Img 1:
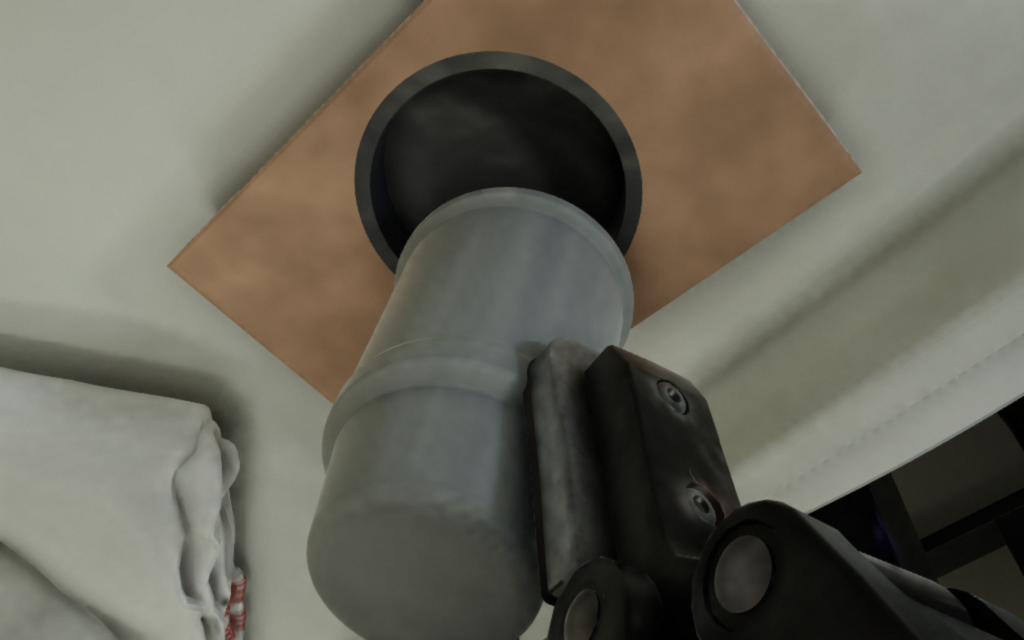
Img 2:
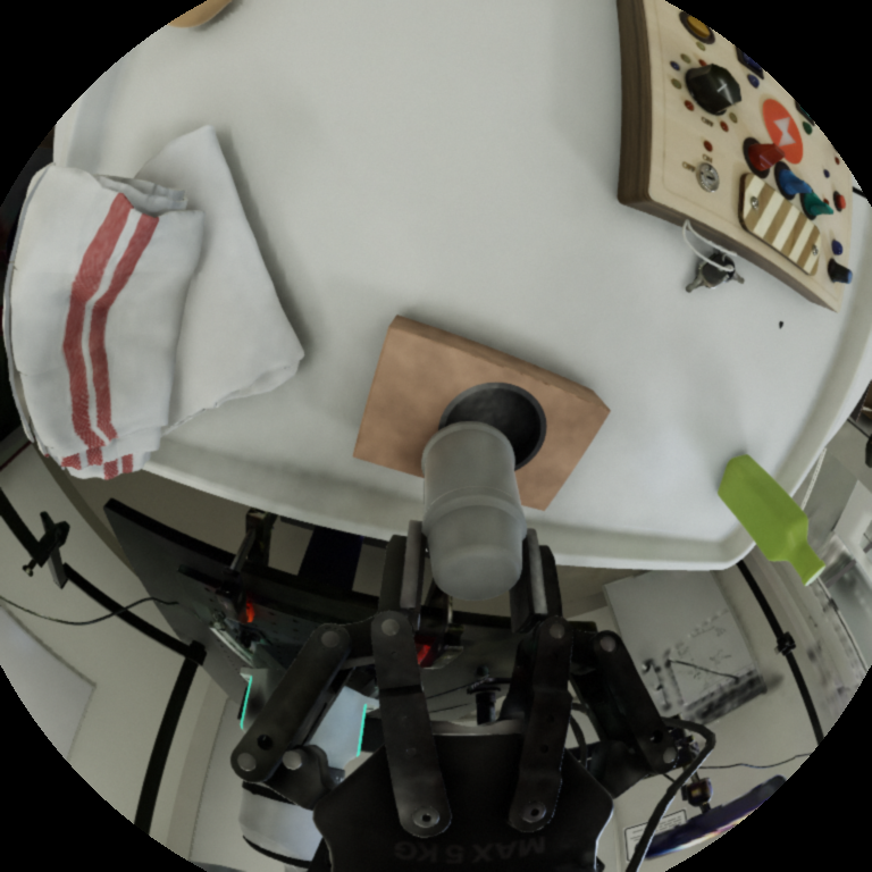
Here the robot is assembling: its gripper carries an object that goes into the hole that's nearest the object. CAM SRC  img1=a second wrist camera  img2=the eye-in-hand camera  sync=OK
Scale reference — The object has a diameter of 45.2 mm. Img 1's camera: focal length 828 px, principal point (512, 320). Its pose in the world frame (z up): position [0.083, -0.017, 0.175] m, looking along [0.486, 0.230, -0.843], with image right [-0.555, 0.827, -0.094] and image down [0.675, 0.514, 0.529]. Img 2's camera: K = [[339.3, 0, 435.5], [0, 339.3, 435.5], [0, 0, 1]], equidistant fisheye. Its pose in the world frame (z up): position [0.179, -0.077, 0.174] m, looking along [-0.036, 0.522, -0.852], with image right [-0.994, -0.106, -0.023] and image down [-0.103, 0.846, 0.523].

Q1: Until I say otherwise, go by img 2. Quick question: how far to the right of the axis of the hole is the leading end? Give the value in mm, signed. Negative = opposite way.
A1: -14.4

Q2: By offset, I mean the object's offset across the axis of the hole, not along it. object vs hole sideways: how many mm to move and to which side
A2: 14.4 mm, right

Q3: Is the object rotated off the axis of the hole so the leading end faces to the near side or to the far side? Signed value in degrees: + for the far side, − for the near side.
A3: 4

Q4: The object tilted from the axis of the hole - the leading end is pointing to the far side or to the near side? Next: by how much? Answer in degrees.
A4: 4° to the far side

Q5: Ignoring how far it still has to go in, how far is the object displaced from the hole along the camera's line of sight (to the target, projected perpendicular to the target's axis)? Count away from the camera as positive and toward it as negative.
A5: +8.5 mm

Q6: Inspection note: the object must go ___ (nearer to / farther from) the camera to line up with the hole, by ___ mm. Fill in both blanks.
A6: Nearer to, 8.5 mm
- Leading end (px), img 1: (513, 297)
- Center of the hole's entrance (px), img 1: (496, 198)
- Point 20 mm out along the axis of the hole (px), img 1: (483, 246)
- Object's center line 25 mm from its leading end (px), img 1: (490, 370)
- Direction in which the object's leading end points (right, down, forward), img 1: [0.15, -0.51, 0.85]
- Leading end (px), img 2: (468, 462)
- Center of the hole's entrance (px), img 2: (493, 433)
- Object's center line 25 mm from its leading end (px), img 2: (471, 493)
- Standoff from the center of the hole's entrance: 8.9 mm
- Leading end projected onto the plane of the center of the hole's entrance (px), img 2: (467, 451)
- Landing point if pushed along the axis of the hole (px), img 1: (518, 274)
